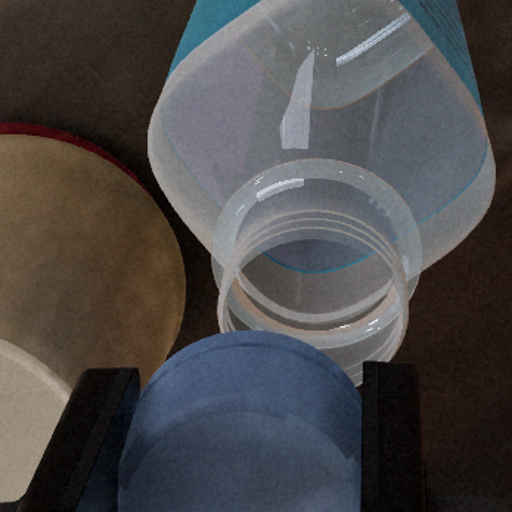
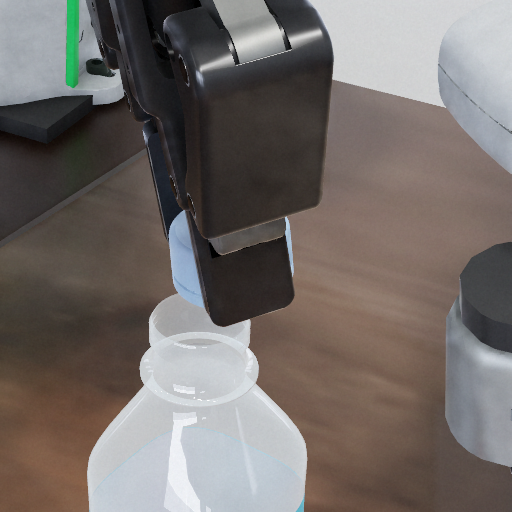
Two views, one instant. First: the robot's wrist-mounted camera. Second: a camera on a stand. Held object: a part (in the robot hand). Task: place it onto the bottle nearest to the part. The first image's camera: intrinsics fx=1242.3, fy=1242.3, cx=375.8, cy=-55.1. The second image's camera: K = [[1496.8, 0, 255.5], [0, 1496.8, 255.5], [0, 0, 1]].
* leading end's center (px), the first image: (251, 439)
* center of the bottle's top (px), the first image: (312, 316)
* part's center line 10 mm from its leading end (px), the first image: (244, 487)
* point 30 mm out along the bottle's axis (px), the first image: (303, 462)
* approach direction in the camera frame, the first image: [-0.01, -0.28, 0.96]
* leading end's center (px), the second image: (233, 275)
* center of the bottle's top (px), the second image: (199, 319)
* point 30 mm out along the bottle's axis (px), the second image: (200, 223)
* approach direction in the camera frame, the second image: [-0.03, 0.84, 0.55]
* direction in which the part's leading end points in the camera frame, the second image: [0.07, 0.82, 0.57]
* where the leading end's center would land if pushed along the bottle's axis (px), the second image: (232, 330)
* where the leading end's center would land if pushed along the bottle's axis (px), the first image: (261, 357)
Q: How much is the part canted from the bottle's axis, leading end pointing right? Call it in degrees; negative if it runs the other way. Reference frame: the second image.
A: 6
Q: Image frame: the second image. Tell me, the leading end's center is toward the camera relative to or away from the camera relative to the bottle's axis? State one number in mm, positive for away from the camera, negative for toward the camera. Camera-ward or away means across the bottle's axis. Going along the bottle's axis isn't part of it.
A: -5.0
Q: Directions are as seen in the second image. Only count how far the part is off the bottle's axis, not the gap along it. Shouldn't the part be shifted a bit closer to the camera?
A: No
